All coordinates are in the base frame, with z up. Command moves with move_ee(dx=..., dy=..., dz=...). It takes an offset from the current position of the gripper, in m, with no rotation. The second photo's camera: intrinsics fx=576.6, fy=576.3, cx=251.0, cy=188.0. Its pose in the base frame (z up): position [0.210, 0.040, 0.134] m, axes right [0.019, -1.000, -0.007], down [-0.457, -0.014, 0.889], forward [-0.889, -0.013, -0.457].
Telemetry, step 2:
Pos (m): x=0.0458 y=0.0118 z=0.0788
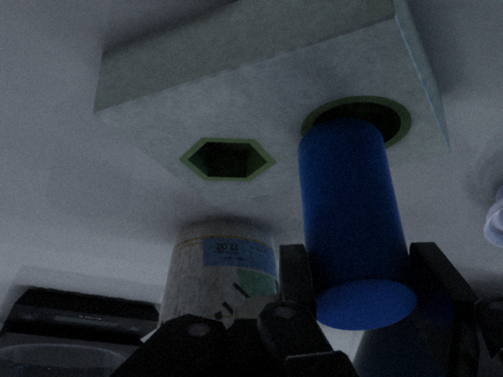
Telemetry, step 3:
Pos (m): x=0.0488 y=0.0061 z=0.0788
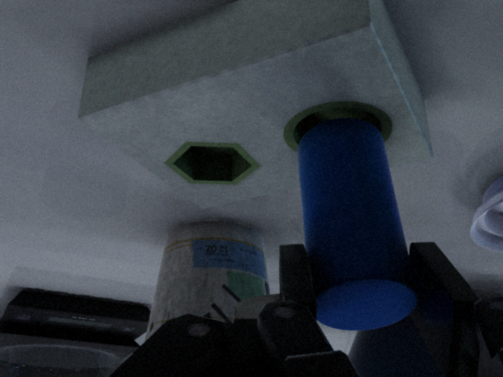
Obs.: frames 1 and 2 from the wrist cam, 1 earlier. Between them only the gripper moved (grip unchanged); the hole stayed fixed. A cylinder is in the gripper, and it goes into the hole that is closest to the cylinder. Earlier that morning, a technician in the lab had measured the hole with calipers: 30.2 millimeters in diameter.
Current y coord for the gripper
0.0061

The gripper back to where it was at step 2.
move_ee(dx=-0.0030, dy=0.0057, dz=0.0000)
